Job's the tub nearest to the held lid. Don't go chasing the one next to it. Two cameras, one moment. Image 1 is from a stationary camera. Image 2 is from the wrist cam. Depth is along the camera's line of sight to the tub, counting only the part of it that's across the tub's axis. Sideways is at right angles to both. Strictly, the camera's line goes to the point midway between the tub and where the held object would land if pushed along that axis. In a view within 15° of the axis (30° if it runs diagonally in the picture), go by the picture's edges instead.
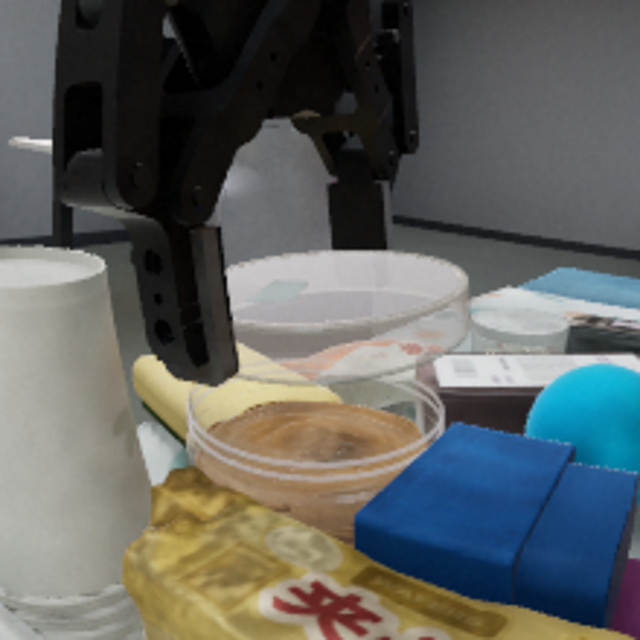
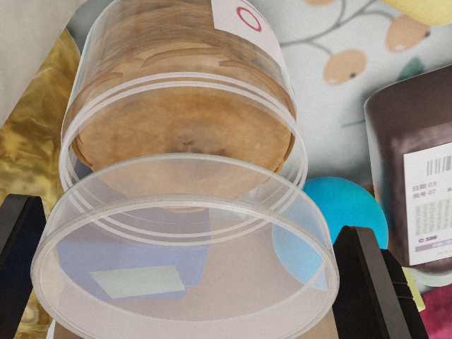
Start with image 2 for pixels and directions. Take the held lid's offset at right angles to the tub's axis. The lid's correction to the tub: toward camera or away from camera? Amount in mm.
Toward camera, 5.7 mm.
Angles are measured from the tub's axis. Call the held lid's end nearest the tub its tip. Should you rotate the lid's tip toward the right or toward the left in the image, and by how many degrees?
Toward the left, 4°
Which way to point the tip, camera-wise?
Toward the camera.
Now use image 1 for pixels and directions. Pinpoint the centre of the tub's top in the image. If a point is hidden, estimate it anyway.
(315, 401)
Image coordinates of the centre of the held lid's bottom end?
(331, 328)
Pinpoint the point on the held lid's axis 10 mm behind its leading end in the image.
(327, 295)
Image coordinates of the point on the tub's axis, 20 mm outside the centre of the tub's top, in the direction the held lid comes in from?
(313, 339)
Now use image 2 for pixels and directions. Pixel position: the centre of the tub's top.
(187, 182)
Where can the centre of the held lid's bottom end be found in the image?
(190, 256)
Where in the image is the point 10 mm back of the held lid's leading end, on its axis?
(188, 285)
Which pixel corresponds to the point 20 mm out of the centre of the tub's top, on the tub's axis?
(189, 234)
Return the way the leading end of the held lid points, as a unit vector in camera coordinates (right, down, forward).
[-0.01, -0.69, 0.73]
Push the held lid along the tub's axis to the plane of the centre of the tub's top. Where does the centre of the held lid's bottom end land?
(188, 193)
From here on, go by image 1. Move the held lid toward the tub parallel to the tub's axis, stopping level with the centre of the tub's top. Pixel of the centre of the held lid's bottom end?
(331, 405)
